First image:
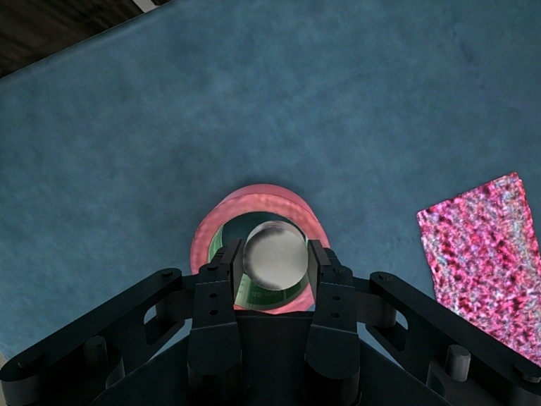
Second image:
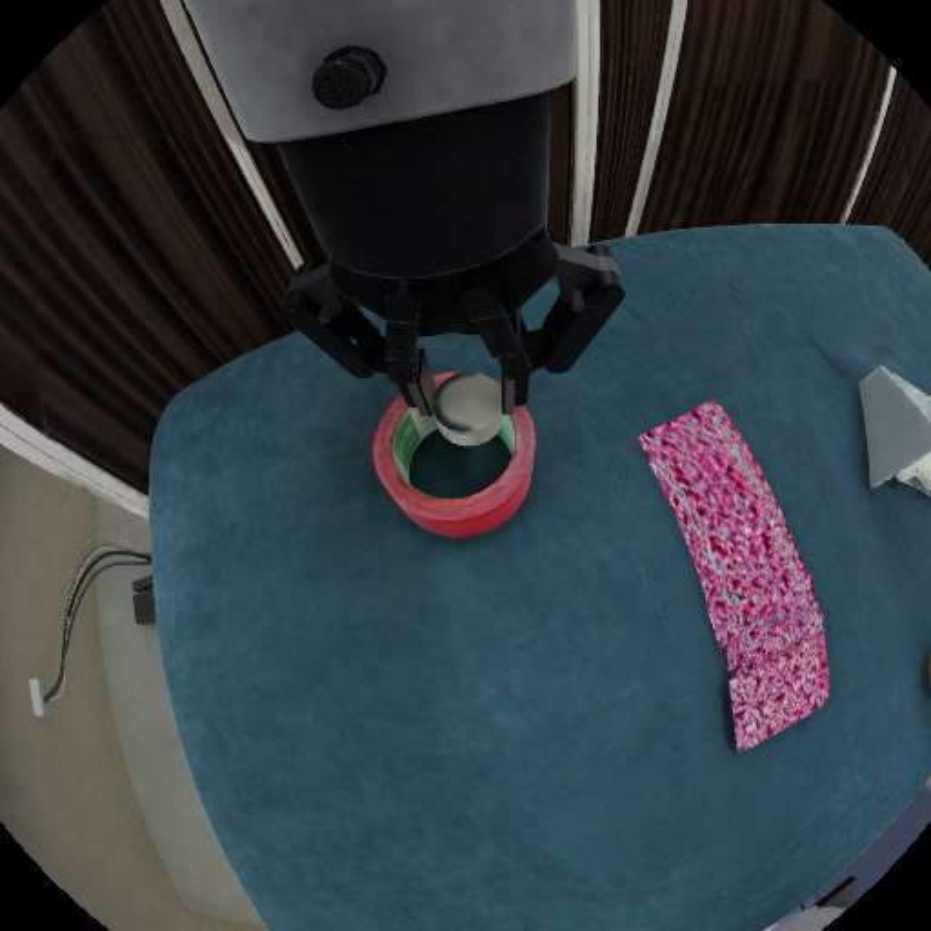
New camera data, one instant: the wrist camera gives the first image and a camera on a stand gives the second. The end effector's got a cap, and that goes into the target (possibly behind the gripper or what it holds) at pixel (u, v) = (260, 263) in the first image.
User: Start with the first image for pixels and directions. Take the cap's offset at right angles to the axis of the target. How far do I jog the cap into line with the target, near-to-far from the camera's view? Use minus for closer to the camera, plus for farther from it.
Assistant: +13.2 mm
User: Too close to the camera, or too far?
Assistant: Too close.
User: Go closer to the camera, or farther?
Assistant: Farther.
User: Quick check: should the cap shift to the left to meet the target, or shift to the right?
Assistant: It should shift to the left.
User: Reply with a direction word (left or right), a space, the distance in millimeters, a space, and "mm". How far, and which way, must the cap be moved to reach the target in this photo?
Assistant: left 9.8 mm
